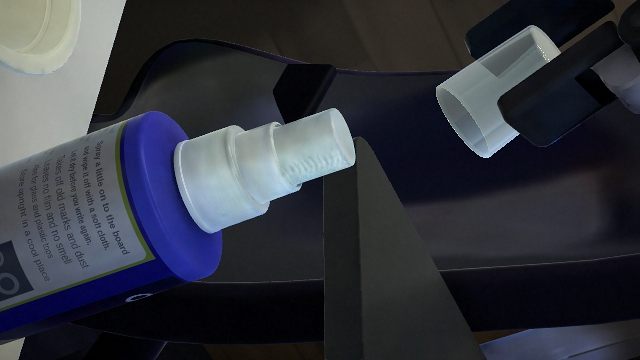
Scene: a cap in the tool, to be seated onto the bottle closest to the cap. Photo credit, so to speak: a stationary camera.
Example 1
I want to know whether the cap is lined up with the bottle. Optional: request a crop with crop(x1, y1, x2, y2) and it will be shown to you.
crop(290, 0, 640, 350)
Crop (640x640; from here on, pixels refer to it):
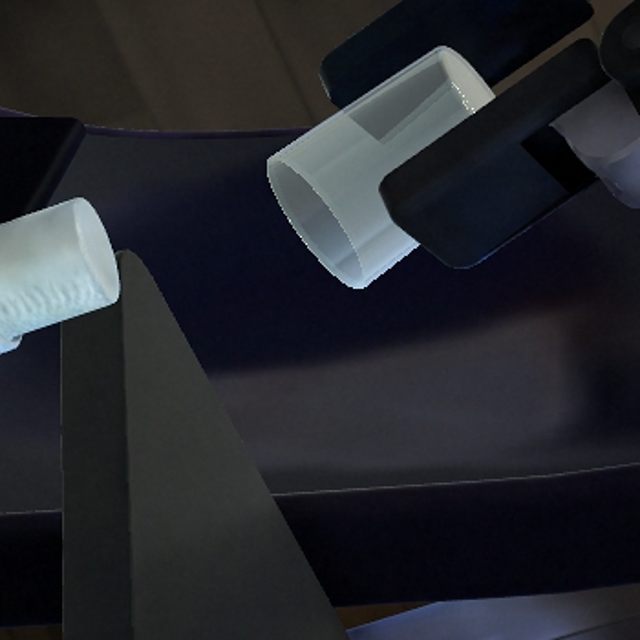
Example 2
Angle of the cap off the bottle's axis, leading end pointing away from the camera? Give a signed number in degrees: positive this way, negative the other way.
6
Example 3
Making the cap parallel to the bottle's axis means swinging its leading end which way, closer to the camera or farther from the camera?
Closer
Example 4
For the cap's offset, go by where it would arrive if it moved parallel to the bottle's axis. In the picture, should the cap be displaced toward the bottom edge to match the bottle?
No
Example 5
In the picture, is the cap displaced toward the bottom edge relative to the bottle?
Yes
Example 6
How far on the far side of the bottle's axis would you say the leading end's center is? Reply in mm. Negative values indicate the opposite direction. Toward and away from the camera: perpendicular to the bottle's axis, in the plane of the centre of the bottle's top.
2.2
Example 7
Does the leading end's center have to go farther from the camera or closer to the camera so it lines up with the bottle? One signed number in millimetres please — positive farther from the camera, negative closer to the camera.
-2.2
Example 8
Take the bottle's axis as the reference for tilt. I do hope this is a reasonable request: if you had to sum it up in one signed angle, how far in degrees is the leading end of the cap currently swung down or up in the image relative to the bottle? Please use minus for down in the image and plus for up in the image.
-16°
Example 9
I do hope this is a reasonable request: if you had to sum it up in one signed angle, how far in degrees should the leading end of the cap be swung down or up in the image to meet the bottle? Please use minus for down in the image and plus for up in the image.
+16°
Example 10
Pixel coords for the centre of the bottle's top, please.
(99, 248)
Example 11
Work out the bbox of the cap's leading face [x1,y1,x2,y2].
[265, 157, 365, 290]
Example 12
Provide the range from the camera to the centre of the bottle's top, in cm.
41.4 cm
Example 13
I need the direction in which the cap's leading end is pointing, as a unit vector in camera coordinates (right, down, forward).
[-0.76, 0.55, 0.35]
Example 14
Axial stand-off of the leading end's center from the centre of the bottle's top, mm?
32.7 mm
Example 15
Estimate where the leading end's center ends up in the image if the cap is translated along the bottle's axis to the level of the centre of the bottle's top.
(118, 292)
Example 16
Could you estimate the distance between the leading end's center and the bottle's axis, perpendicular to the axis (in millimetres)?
7.7
